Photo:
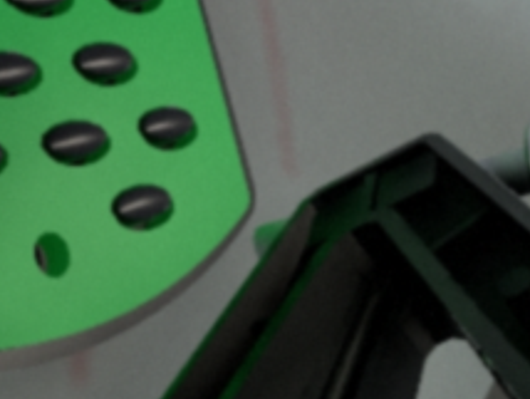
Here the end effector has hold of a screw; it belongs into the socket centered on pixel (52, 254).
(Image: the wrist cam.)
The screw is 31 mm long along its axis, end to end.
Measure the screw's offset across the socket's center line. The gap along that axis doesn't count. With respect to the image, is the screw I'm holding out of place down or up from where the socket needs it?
down

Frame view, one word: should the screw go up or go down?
up

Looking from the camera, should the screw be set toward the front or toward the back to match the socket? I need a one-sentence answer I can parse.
It should be set toward the front.

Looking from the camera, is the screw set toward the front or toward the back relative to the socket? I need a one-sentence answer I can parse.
It is set toward the back.

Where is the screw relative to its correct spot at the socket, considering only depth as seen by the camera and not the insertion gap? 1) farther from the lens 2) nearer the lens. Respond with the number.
1

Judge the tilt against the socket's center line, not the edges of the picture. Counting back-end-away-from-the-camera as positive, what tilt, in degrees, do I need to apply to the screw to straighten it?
-2 degrees
